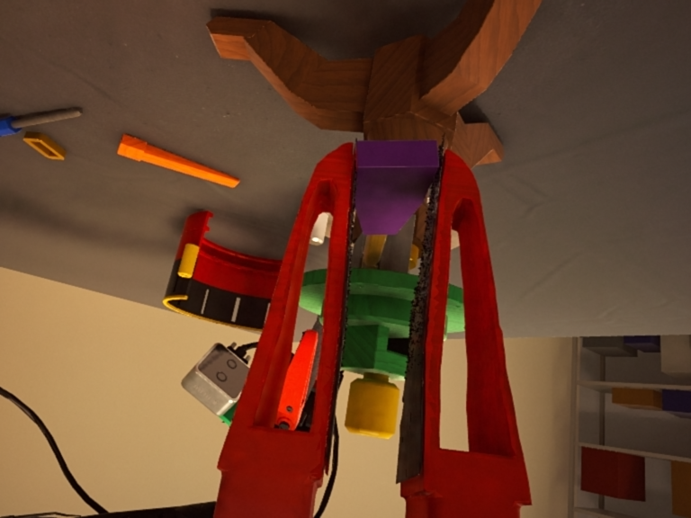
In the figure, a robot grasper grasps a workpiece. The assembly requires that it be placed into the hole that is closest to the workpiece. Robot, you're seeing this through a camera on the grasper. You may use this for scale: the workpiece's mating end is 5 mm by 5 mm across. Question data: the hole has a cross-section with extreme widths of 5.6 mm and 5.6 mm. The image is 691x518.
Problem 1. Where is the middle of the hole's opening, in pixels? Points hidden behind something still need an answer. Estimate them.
(370, 262)

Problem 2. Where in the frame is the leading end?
(370, 259)

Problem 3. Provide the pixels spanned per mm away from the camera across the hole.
2.8

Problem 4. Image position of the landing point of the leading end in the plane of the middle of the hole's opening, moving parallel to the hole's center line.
(370, 263)

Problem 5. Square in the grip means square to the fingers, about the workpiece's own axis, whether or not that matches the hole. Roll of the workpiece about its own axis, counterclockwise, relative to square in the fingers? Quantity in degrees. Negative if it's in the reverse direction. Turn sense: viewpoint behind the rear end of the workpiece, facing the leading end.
8

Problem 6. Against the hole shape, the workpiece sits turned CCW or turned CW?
CCW

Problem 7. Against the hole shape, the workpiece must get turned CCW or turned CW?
CW

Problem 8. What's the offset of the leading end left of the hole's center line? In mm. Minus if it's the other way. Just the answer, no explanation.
0

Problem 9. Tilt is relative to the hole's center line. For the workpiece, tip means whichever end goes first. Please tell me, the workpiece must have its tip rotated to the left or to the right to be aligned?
To the right.

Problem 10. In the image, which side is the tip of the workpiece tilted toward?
Left

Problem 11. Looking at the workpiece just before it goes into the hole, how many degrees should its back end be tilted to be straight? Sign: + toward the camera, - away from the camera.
-2°

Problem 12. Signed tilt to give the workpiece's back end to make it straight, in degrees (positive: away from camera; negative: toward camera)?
+2°
